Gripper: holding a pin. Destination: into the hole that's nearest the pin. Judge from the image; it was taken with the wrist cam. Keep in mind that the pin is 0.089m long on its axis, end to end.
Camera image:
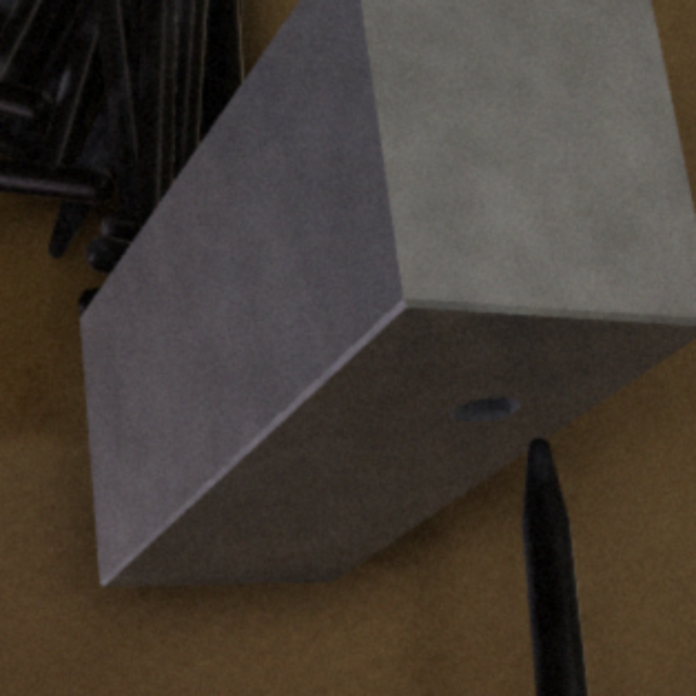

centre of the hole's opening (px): [485, 410]
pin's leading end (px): [538, 439]
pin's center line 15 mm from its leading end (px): [551, 583]
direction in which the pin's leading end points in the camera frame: [-0.06, -0.90, 0.42]
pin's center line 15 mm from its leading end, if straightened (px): [562, 587]
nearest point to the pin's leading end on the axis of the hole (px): [491, 445]
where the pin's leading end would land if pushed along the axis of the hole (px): [532, 403]

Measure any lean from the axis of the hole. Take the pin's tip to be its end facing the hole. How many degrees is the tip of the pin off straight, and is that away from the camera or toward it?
7°, away from the camera

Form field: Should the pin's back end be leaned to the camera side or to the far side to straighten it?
The back end should be leaned 7° to the far side.

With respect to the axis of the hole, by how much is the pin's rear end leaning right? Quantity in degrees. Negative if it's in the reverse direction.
-4

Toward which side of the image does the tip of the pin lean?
Right
